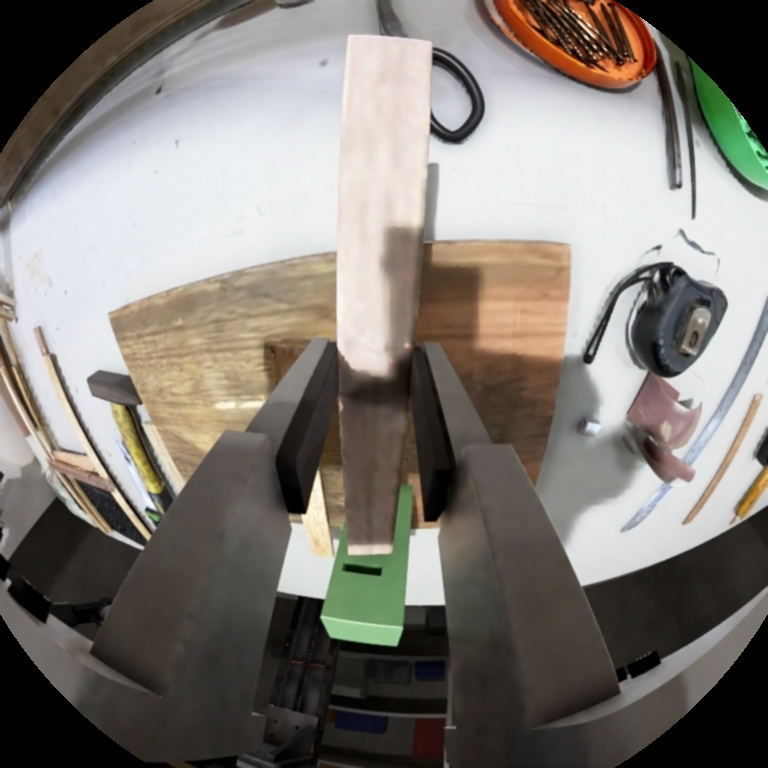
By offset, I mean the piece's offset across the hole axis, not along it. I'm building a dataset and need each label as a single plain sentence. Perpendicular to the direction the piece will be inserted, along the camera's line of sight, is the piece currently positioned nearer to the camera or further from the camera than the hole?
It is positioned nearer to the camera.
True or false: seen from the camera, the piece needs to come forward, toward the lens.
False
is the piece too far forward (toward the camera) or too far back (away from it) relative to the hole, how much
too far forward, 2.2 mm
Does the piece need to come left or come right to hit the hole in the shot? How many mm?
Left, 4.0 mm
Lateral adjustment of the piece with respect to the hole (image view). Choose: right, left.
Left
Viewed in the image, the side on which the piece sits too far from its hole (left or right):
Right
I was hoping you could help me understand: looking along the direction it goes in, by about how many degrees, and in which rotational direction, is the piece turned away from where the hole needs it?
11° counterclockwise
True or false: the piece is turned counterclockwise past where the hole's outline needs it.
True
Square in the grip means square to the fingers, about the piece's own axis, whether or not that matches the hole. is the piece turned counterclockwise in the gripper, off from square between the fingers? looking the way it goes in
yes
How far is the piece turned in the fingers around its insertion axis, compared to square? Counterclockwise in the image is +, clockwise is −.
6°
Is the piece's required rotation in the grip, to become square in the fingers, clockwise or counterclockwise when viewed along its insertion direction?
Clockwise
